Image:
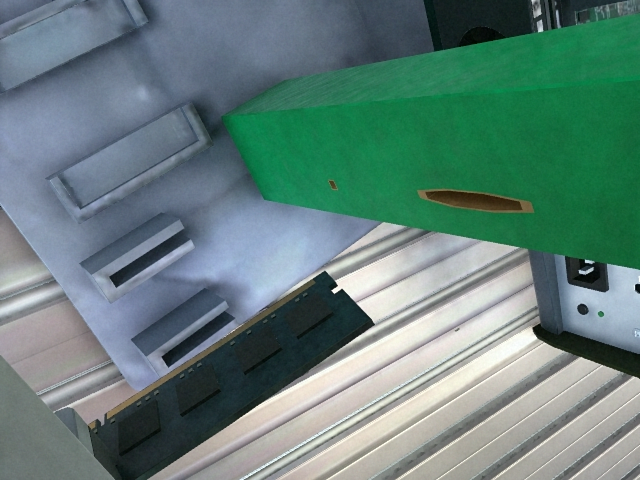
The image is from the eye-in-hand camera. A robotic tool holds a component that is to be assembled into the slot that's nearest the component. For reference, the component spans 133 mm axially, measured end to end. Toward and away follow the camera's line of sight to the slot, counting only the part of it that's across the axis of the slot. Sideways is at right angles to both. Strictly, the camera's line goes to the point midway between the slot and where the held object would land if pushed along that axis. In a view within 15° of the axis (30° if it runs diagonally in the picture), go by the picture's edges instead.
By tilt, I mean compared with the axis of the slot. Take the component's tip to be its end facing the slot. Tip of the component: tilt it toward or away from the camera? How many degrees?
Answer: Away, 14°
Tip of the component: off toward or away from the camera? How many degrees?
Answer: Toward, 14°
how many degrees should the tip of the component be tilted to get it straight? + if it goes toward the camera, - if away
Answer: -14°
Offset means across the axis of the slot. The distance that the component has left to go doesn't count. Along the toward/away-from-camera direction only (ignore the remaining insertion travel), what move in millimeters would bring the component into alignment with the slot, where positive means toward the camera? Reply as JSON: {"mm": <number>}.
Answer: {"mm": 2.5}
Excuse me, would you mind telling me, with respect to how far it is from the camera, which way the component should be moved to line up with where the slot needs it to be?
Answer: Nearer the camera
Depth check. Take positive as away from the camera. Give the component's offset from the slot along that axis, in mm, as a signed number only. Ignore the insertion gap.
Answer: +2.5
